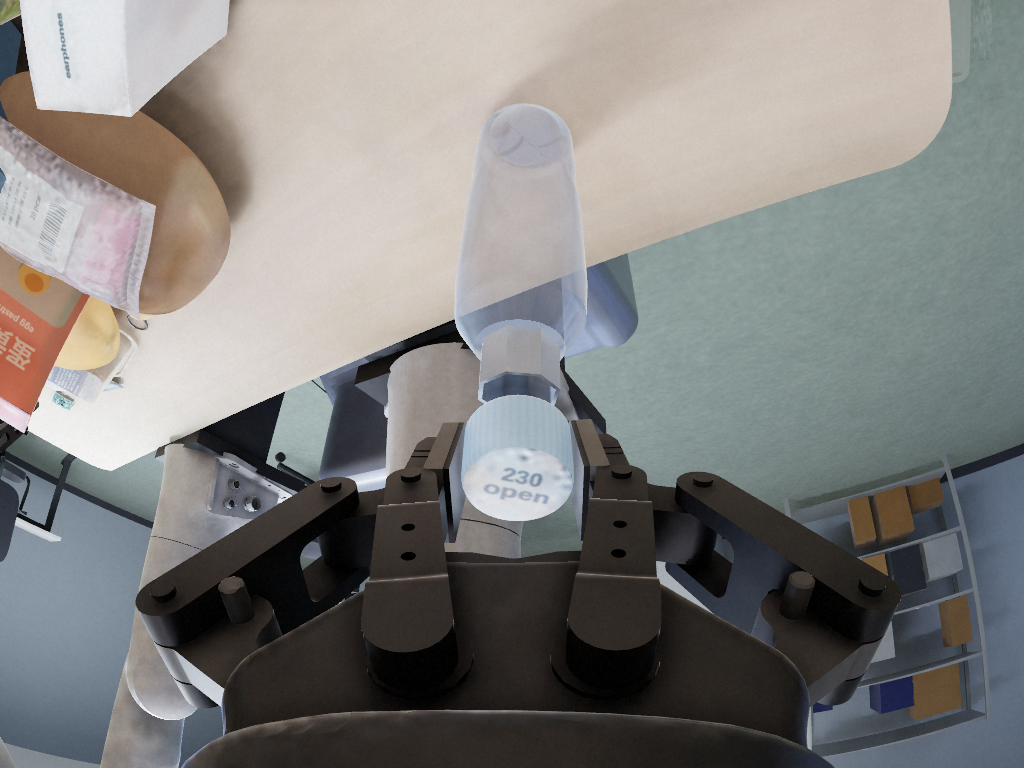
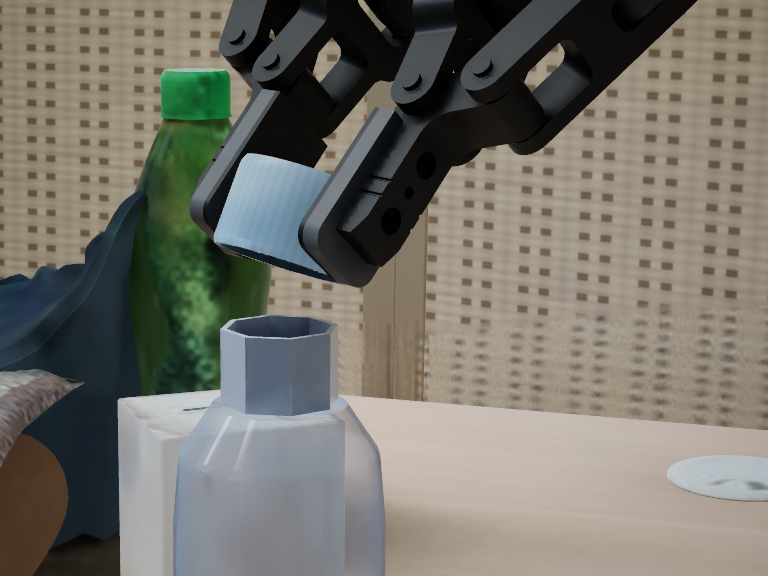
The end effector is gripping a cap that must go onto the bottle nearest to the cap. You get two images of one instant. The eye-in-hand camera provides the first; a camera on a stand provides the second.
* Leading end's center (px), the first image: (517, 435)
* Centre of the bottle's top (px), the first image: (518, 394)
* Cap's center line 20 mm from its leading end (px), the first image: (517, 481)
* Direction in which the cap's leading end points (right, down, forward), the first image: [0.01, -0.58, 0.81]
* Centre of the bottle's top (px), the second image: (279, 326)
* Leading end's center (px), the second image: (280, 263)
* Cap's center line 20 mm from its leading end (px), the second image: (305, 183)
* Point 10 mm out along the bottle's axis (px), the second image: (279, 285)
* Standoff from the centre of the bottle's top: 15.4 mm
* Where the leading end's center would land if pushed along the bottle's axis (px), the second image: (280, 326)
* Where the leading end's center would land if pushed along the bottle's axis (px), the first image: (518, 394)
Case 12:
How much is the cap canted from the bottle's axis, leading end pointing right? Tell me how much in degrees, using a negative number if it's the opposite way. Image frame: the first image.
-1
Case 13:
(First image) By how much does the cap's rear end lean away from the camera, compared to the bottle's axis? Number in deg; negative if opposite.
-22
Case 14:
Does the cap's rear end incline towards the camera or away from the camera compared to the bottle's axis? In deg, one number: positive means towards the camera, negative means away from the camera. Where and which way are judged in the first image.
22
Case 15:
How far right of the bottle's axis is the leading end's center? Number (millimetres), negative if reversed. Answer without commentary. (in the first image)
0.2
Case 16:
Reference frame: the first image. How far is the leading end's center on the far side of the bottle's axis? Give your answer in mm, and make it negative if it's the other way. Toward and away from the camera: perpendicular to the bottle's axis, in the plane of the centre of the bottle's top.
0.0
